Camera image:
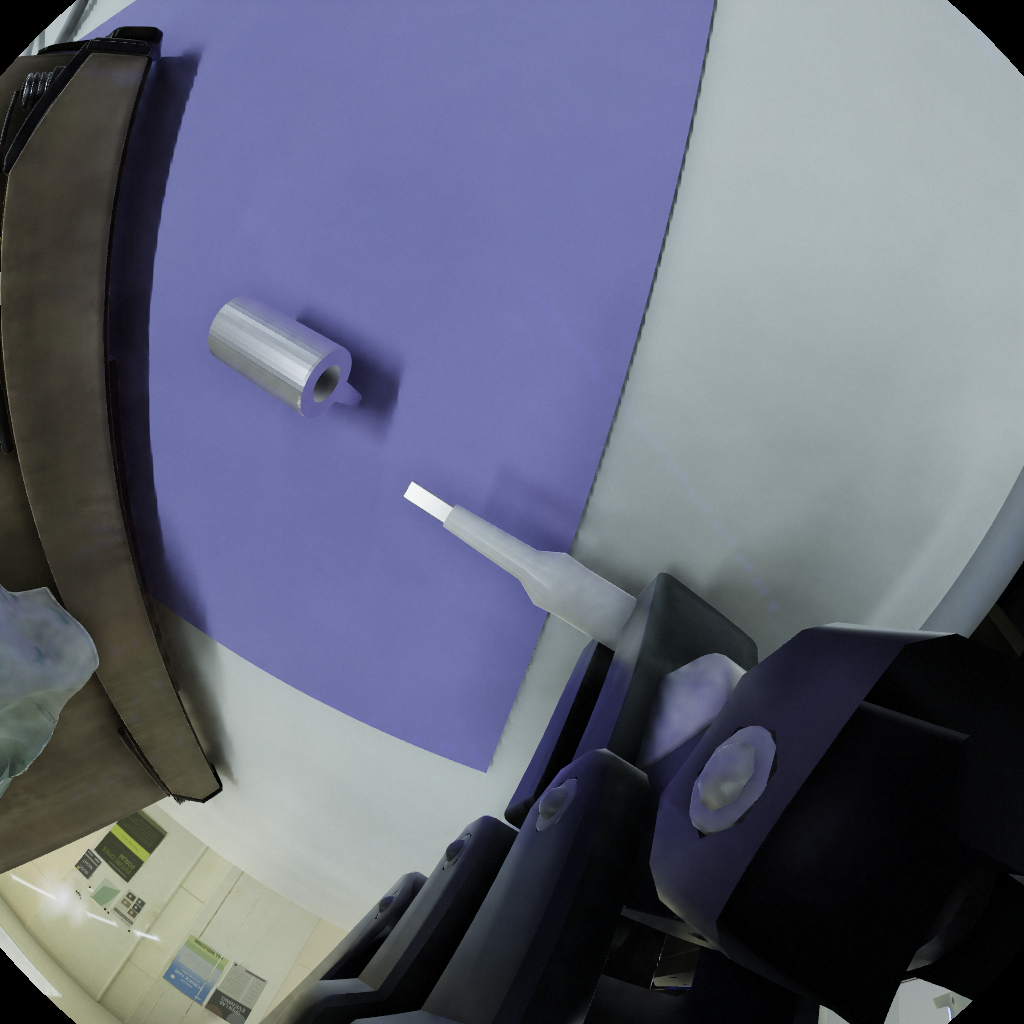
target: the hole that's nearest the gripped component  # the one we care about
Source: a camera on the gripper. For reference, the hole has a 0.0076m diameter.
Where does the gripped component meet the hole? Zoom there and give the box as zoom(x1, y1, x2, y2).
zoom(150, 220, 640, 710)
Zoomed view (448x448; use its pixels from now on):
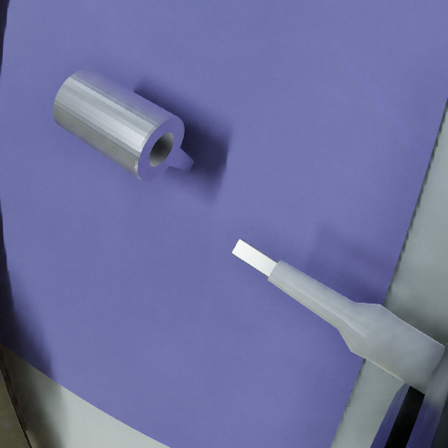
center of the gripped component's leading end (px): (236, 245)
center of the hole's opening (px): (161, 149)
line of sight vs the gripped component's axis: 76.4°
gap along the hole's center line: 25.2 mm
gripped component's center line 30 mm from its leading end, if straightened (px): (387, 339)
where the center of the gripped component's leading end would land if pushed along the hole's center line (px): (127, 174)
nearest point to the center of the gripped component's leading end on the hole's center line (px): (265, 213)

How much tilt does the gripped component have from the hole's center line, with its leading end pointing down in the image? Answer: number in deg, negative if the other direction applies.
-0.4

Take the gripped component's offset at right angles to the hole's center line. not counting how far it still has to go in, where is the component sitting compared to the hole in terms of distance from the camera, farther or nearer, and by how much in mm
nearer, 6.7 mm
